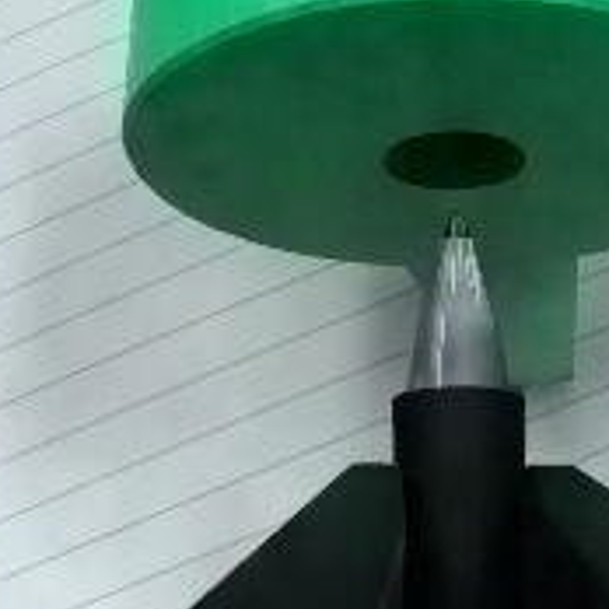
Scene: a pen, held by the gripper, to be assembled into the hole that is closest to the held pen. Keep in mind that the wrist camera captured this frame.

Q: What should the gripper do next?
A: Move the pen 4.6 mm to the near side. Then guide it straight in.
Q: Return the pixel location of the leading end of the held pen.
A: (456, 211)
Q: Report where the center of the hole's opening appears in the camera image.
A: (454, 161)
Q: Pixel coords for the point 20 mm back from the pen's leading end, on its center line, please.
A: (459, 439)
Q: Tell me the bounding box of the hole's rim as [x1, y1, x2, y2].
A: [381, 131, 526, 189]
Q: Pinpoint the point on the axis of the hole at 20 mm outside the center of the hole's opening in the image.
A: (457, 393)
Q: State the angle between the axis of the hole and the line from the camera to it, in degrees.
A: 66.4
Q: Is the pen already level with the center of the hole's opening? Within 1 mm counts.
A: No
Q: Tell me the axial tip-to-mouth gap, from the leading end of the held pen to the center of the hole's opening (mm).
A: 2.7
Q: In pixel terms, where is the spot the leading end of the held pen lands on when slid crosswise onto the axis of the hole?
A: (454, 191)
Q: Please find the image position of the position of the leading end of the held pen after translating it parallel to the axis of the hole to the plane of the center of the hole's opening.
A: (456, 182)
